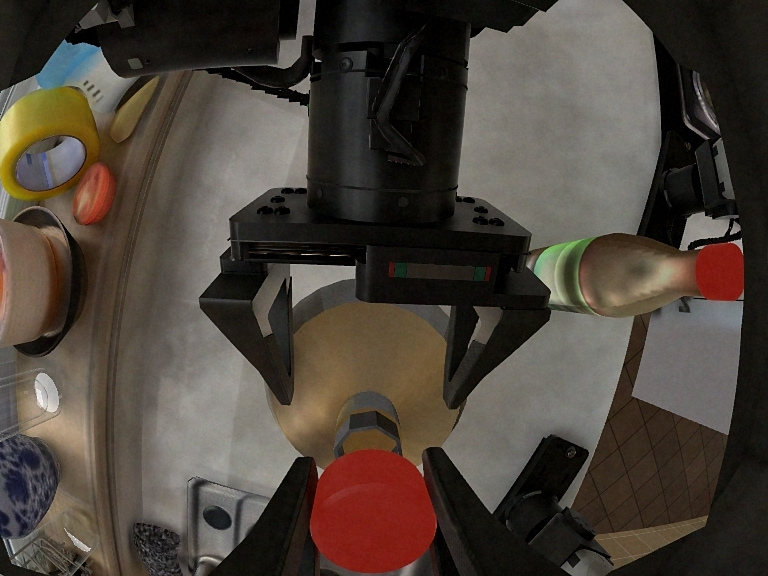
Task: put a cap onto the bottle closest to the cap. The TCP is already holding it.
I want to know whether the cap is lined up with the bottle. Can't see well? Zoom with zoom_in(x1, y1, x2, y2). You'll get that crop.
zoom_in(240, 346, 470, 576)
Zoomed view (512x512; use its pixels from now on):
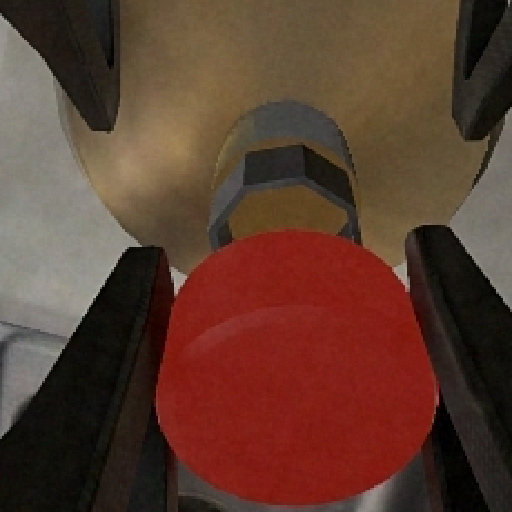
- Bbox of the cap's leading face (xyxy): [173, 224, 410, 415]
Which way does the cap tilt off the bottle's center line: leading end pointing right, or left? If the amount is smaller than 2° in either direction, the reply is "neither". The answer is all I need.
neither
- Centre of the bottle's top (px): (287, 247)
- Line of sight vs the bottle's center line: 27°
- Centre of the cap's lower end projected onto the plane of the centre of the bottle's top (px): (288, 234)
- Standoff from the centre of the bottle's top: 29.3 mm
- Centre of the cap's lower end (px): (292, 327)
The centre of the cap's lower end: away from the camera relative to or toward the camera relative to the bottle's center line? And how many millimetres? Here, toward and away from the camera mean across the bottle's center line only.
2.5 mm toward
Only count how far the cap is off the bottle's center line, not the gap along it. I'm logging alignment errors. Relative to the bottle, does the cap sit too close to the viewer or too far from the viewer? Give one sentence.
It sits too close to the viewer.
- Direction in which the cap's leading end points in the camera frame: [-0.06, -0.01, 1.00]
